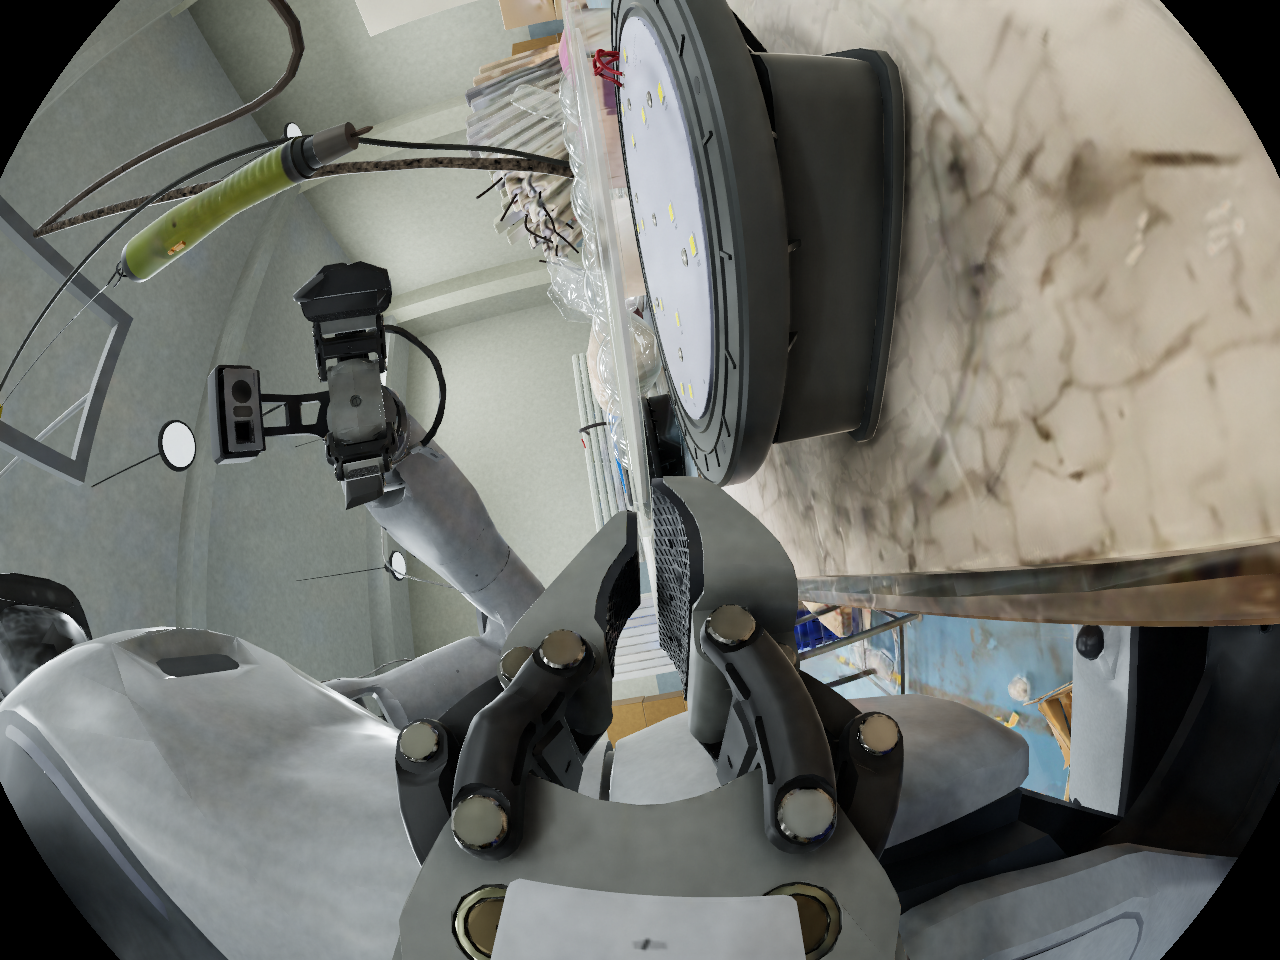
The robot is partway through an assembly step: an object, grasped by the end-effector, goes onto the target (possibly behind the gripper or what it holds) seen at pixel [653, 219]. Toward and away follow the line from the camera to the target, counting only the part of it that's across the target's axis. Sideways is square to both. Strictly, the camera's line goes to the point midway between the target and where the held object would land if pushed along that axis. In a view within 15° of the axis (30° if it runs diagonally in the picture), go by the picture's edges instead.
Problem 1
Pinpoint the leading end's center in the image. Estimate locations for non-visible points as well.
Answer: (608, 265)
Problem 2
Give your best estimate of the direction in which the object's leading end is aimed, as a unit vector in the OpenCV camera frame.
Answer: [0.99, -0.15, 0.03]
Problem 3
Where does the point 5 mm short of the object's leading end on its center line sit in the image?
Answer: (595, 267)
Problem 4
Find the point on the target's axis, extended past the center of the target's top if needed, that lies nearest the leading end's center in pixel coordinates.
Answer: (601, 228)
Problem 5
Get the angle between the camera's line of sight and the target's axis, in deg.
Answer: 83
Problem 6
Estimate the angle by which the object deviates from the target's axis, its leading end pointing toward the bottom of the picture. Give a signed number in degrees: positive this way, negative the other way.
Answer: 2
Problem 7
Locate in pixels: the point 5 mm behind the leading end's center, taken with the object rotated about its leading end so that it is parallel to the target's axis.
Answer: (595, 268)
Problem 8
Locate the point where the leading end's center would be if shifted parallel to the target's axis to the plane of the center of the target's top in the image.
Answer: (660, 257)
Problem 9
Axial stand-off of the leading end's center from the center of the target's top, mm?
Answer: 20 mm
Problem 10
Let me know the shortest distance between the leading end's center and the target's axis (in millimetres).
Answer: 15
